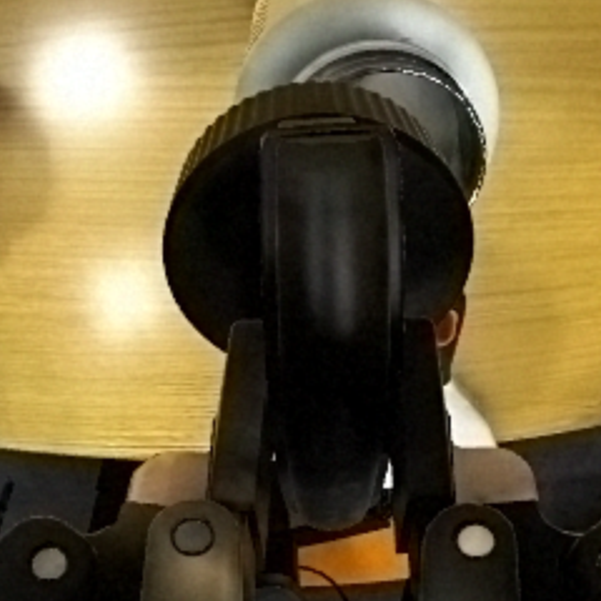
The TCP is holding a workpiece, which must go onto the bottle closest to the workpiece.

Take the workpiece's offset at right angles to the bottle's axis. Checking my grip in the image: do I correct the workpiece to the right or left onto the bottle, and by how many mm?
Right, 21 mm

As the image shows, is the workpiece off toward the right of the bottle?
No

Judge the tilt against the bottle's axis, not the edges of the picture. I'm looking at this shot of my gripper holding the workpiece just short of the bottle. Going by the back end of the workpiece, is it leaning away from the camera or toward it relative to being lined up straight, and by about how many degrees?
Away from the camera, 3°

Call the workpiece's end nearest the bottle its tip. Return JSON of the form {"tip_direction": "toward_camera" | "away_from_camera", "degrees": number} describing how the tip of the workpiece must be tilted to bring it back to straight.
{"tip_direction": "away_from_camera", "degrees": 3}

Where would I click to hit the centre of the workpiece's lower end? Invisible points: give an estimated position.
(314, 212)

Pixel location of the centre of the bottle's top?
(386, 169)

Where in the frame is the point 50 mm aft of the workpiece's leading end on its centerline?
(329, 352)

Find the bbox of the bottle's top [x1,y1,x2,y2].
[280, 66, 487, 259]

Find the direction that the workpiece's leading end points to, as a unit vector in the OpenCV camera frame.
[-0.02, -0.40, 0.91]

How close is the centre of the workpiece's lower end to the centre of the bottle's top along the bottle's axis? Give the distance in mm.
21 mm

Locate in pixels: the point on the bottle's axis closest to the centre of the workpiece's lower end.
(399, 202)

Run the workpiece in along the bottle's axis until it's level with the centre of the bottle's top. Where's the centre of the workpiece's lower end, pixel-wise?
(310, 178)

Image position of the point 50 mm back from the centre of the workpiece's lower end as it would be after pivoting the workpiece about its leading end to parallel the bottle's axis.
(330, 341)

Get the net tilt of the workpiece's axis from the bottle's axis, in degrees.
3°
